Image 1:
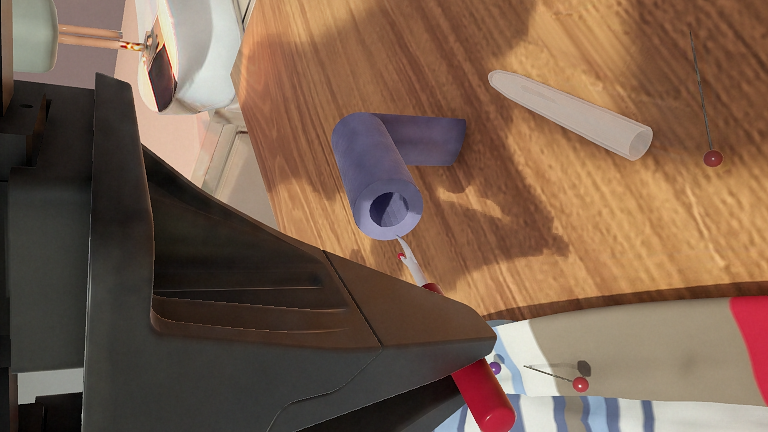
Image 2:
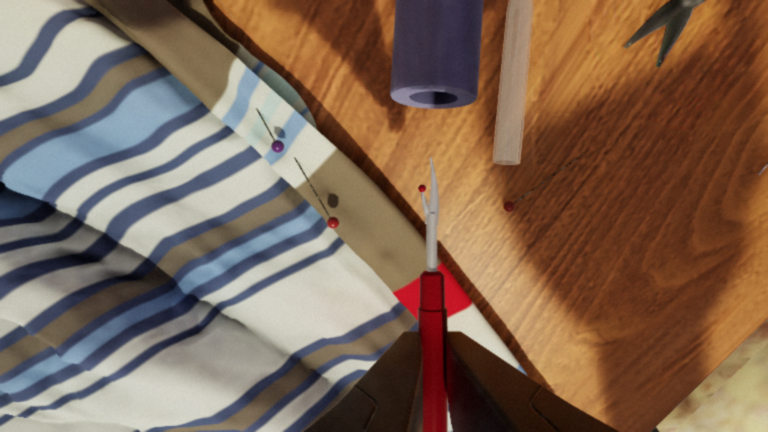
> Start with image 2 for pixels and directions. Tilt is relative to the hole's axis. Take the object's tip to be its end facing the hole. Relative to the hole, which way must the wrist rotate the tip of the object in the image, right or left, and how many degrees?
Right, 4 degrees

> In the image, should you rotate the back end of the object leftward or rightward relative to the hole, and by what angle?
Leftward, 4°

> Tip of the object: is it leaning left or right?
Left.

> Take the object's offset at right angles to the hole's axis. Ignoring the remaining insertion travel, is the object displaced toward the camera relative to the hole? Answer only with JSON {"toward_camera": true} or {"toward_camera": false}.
{"toward_camera": true}

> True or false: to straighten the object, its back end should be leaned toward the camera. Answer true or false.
true
